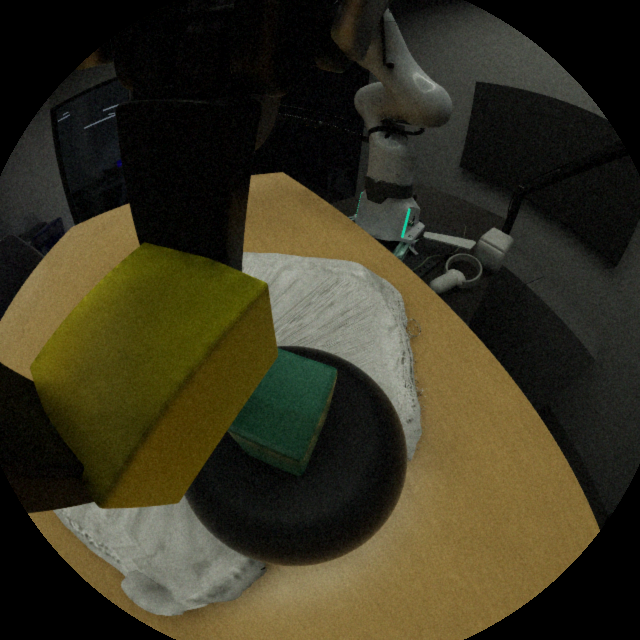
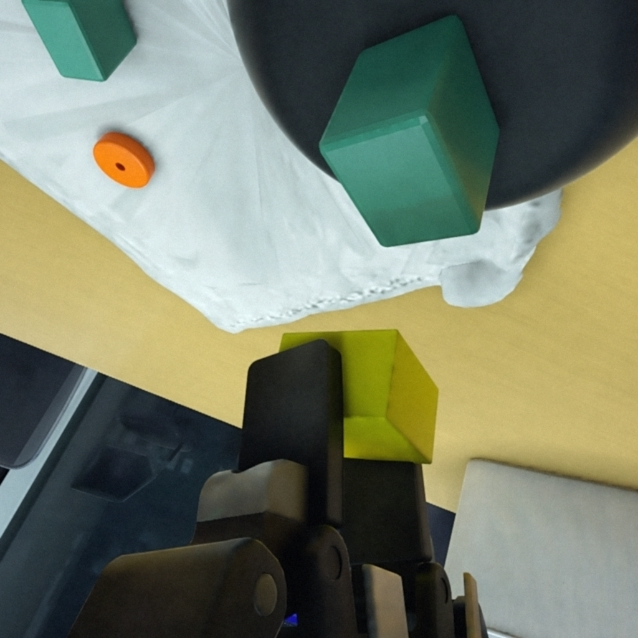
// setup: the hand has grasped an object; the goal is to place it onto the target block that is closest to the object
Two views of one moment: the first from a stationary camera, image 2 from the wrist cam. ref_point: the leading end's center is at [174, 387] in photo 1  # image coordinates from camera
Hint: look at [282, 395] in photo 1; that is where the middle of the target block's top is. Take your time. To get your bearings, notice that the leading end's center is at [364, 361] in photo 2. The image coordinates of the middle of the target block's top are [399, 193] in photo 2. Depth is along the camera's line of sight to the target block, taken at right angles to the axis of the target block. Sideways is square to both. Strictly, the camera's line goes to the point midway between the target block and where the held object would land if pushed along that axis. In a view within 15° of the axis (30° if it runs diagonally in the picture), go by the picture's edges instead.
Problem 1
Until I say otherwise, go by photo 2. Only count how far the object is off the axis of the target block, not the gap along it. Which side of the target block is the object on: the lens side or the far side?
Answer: the far side

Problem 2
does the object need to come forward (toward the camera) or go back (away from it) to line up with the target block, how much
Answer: forward, 25 mm

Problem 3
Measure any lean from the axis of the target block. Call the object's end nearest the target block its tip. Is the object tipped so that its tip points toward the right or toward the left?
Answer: Its tip points toward the left.

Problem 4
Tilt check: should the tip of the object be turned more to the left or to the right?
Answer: right

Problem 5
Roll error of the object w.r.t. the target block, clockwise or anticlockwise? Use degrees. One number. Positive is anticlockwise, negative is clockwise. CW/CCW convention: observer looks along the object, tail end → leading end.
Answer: -7

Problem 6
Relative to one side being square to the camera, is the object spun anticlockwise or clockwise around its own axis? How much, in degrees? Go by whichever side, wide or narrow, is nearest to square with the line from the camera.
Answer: anticlockwise, 25°

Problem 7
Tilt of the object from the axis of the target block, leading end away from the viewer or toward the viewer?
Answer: toward

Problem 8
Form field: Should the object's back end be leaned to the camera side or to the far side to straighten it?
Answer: The back end should be leaned 4° to the camera side.

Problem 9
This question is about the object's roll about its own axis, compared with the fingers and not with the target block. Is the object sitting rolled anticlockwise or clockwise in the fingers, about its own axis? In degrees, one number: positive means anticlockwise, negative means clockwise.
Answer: -8
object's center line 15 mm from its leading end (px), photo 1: [134, 350]
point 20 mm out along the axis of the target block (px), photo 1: [277, 362]
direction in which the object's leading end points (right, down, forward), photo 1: [-0.07, 0.59, 0.81]
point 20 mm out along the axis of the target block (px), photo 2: [379, 255]
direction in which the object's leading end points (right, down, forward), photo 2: [0.19, -0.88, 0.43]
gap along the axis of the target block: 34 mm
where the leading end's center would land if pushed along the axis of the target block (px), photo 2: [395, 259]
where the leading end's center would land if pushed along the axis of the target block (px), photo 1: [220, 438]

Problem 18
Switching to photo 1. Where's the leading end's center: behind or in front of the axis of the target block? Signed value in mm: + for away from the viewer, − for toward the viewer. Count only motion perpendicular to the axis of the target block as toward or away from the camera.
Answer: -5

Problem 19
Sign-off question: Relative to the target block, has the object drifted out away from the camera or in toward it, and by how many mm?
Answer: In toward the camera, 5 mm

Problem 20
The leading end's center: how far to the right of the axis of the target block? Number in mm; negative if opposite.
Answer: -25

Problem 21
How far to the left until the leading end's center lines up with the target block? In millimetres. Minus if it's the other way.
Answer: -25
